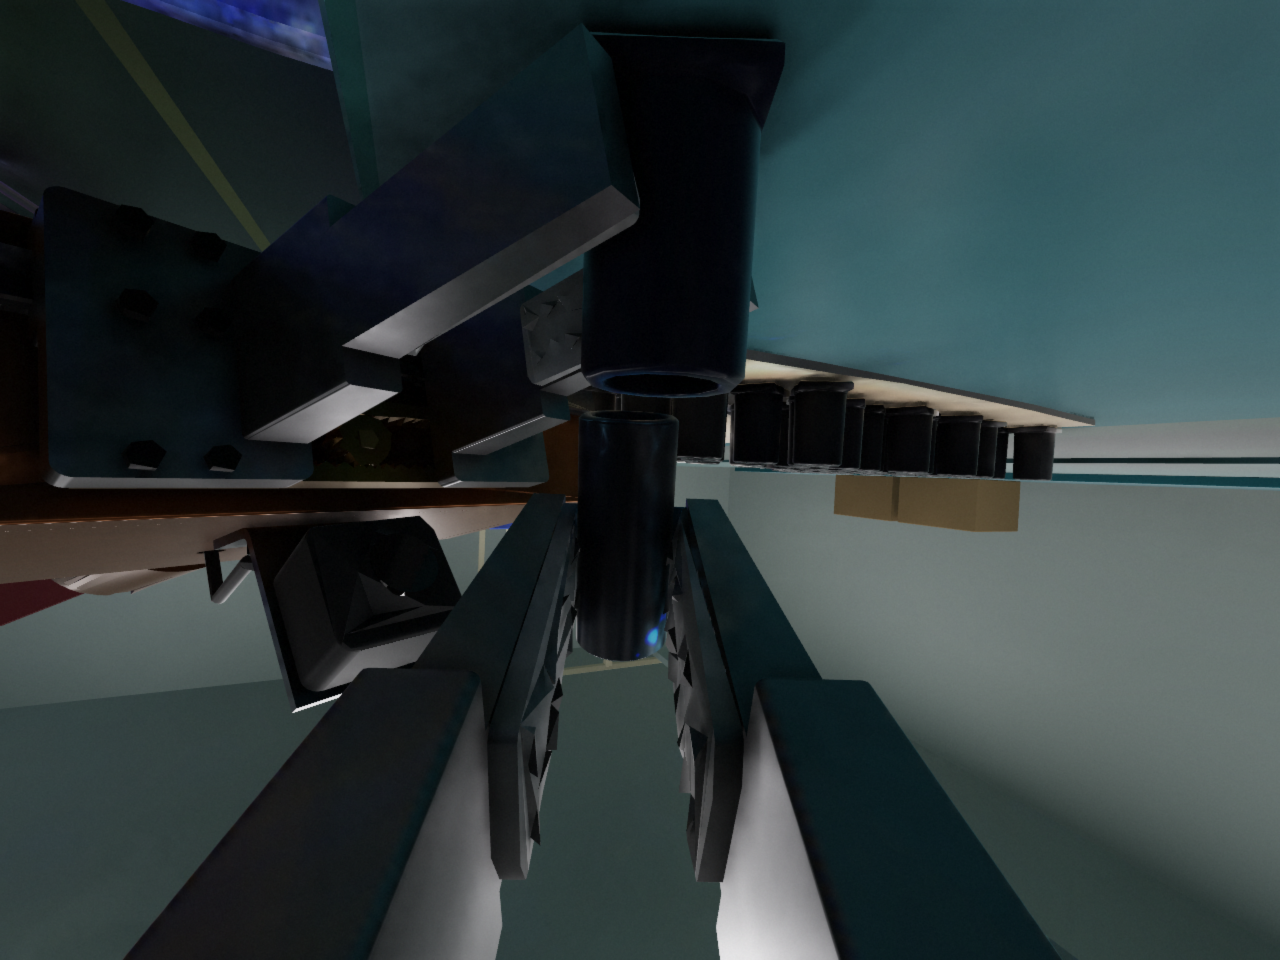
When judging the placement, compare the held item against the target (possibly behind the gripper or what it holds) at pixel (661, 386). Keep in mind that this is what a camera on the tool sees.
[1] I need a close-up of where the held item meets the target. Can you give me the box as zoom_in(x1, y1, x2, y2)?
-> zoom_in(400, 290, 900, 790)
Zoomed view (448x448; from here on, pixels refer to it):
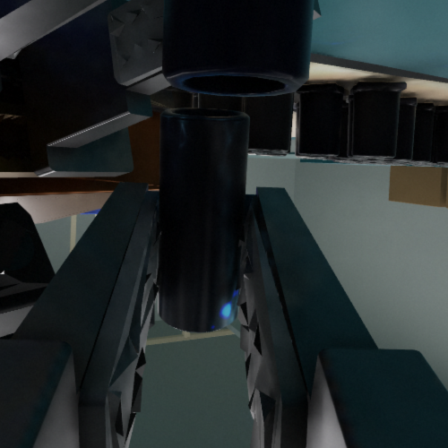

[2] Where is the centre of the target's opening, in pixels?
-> (234, 86)

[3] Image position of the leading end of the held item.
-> (205, 112)

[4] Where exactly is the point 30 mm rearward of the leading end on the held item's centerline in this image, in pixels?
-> (198, 305)

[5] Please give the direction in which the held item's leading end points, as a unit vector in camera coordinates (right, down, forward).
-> [0.04, -0.97, -0.23]

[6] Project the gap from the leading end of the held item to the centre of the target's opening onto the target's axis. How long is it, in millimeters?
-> 3.3 mm

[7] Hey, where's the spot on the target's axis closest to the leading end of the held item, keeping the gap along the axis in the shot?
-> (233, 110)

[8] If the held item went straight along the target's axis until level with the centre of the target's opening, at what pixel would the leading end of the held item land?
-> (206, 88)

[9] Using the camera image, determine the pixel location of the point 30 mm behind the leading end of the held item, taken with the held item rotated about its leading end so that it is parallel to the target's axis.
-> (195, 325)

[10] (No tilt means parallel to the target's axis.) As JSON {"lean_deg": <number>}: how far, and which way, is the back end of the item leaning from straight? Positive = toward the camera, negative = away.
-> {"lean_deg": -12}

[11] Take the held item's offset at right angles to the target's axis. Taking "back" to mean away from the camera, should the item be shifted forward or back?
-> forward
